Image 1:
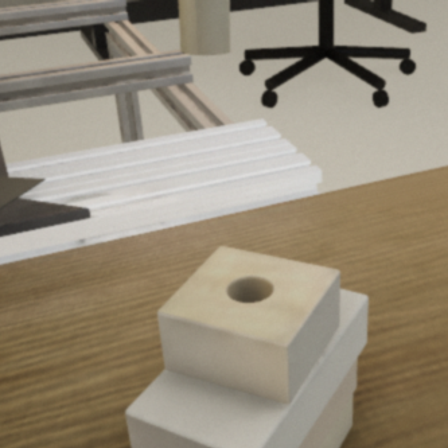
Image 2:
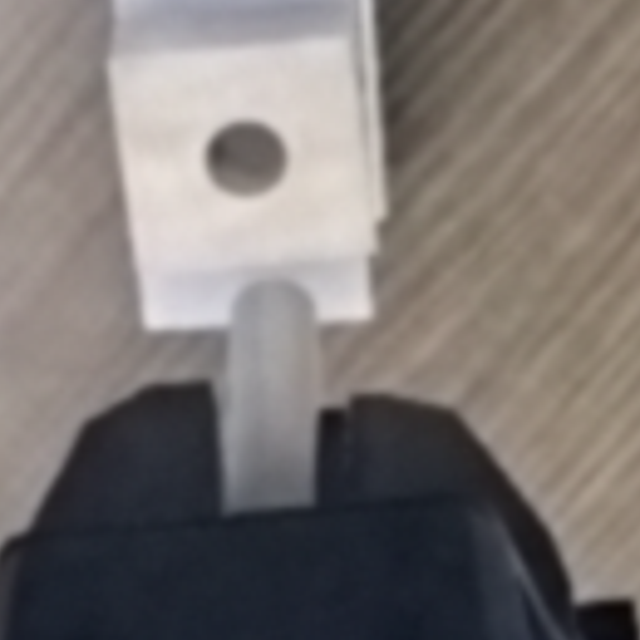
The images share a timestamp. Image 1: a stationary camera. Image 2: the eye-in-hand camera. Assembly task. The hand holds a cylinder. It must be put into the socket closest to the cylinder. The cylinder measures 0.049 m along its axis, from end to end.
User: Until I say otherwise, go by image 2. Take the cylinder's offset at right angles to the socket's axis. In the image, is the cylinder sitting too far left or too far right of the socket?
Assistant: Right
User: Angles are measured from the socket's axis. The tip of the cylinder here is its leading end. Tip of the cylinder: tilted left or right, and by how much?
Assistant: Left by 2°
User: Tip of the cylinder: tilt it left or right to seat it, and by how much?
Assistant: Right by 2°
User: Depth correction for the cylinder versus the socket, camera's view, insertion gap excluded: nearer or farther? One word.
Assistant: farther
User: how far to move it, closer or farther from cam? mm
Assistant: farther, 3.9 mm
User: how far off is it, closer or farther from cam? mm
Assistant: closer, 3.9 mm
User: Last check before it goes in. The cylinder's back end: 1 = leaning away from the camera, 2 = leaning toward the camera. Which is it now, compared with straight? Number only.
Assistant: 1
